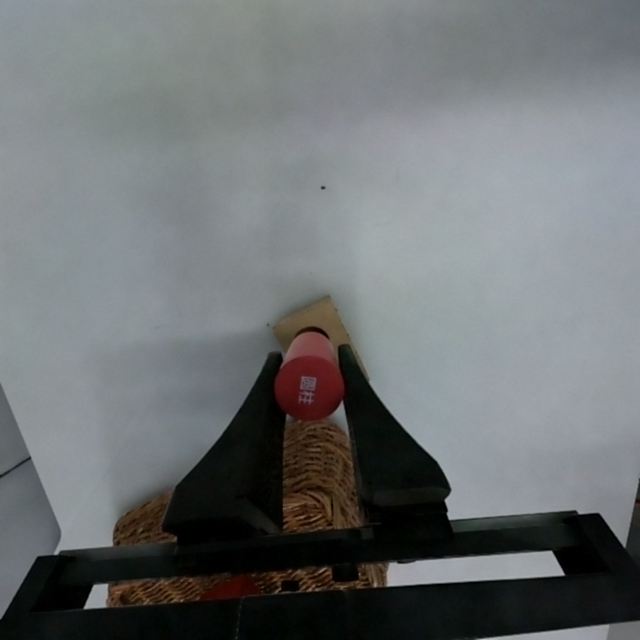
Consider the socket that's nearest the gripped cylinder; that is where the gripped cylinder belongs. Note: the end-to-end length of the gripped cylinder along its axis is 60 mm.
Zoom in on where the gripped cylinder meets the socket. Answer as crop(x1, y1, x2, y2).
crop(220, 270, 390, 440)
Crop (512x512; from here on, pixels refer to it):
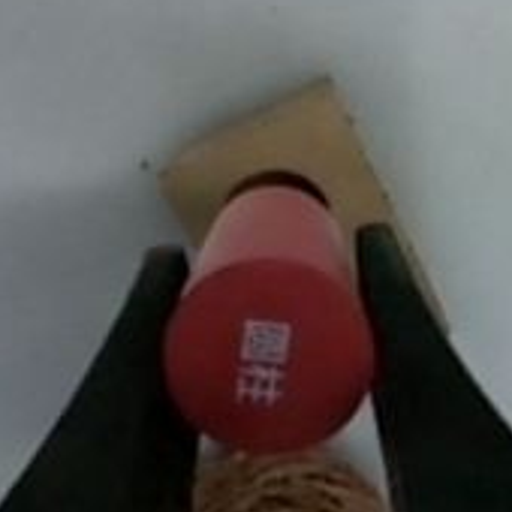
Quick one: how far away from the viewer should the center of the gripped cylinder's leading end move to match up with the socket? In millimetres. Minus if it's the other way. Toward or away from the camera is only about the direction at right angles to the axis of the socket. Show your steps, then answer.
Leading end at [275, 250], socket at [275, 223]
Gap along the axis ≈ 35.9 mm
Pushed straight in, it lands at [281, 203]
Its miss has a component of 20.2 px toward the viewer
Scale that way ≈ 3.61 px/mm
Offset = 20.2 / 3.61 = 5.6 mm
So: 5.6
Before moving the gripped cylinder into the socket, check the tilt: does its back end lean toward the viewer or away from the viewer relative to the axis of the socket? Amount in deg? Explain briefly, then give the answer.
If it were straight, the gripped cylinder would be seen about 20° from end-on
It's seen about 15° from end-on
Its back end leans 20 - 15 = 5° toward the viewer, so its leading end points away from the viewer
So: Toward, 5 degrees
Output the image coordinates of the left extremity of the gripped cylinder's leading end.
[209, 241]
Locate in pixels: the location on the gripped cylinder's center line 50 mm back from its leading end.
[262, 337]
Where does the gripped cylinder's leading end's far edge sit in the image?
[267, 314]
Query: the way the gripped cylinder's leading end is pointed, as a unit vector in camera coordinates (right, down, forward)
[0.00, -0.12, 0.99]
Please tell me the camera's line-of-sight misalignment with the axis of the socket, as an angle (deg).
18 degrees
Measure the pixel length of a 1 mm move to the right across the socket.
3.8
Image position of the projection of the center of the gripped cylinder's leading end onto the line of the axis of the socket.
[268, 273]
